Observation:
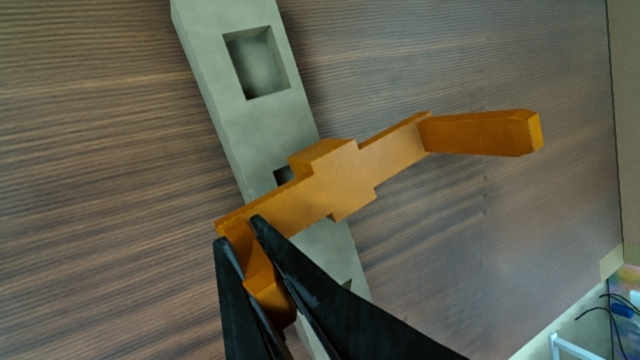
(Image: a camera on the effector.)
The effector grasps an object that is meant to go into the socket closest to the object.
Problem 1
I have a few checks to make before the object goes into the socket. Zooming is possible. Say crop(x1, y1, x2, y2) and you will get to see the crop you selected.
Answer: crop(220, 70, 470, 320)
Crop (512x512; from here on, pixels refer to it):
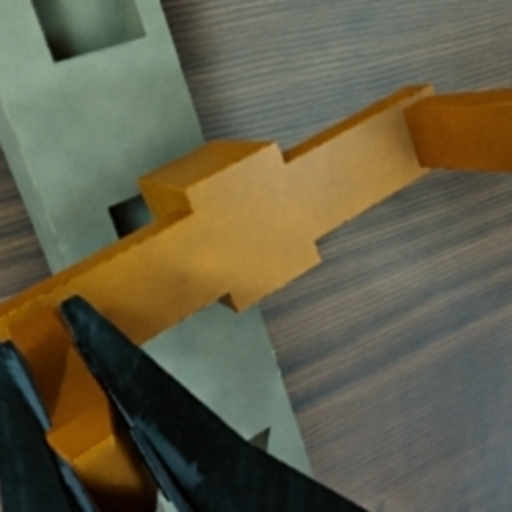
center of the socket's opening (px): (170,245)
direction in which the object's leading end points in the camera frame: [-0.40, -0.13, 0.91]
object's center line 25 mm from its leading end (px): (244,224)
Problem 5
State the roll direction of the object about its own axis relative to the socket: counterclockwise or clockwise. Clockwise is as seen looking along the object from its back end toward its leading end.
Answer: counterclockwise
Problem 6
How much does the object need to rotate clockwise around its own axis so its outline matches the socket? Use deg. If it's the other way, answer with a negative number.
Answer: 6
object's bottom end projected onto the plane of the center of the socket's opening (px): (194,210)
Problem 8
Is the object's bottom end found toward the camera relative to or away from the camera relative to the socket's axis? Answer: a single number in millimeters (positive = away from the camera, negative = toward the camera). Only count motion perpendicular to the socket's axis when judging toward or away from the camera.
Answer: 4.6
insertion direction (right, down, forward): [-0.43, -0.07, 0.90]
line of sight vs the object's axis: 24°
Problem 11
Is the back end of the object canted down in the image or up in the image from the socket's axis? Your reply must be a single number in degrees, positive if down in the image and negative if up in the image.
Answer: 4
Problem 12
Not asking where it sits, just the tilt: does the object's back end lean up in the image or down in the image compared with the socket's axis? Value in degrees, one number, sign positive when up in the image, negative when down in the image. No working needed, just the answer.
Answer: -4
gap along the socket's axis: 1.9 mm
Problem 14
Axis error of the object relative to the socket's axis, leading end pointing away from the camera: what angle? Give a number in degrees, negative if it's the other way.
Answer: 1
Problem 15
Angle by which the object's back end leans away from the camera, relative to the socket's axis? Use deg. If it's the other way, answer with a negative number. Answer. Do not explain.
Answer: -1
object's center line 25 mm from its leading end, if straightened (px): (247,216)
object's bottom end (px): (197,211)
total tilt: 4°
